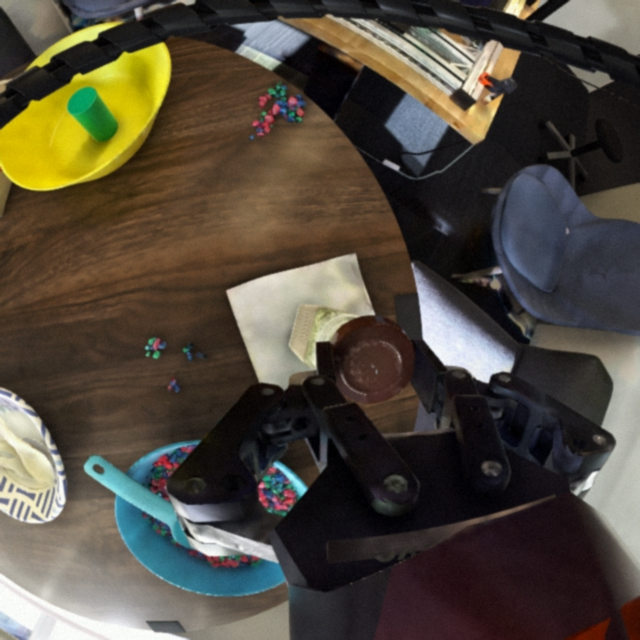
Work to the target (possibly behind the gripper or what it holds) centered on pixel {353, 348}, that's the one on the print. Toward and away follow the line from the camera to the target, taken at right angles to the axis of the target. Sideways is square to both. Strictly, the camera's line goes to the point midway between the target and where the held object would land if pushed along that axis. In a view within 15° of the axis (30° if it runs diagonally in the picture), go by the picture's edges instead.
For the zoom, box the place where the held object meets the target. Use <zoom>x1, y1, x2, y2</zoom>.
<zoom>280, 250, 450, 420</zoom>
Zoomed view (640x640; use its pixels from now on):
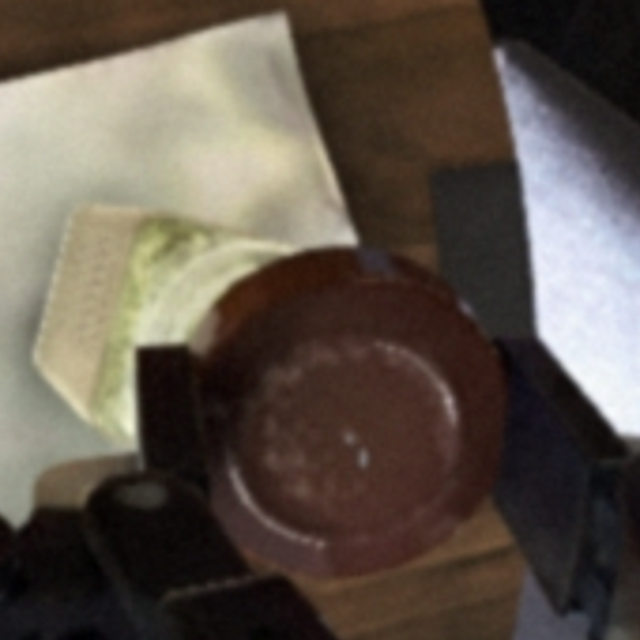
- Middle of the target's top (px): (274, 370)
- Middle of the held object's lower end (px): (335, 398)
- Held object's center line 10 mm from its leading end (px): (346, 431)
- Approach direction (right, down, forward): [-0.22, -0.06, 0.97]
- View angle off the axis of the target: 20.4°
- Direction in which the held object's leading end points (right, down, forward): [-0.02, -0.33, 0.94]
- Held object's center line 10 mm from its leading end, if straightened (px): (362, 410)
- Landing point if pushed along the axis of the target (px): (275, 371)
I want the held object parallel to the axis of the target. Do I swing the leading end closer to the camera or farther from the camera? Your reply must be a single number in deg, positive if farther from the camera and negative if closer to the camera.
-3.9
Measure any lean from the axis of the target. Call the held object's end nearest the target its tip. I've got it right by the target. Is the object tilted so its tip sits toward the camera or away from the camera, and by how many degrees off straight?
Tip away from the camera, 3.9°
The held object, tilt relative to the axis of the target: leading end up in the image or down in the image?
Up
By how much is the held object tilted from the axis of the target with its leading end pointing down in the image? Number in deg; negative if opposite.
-19.3
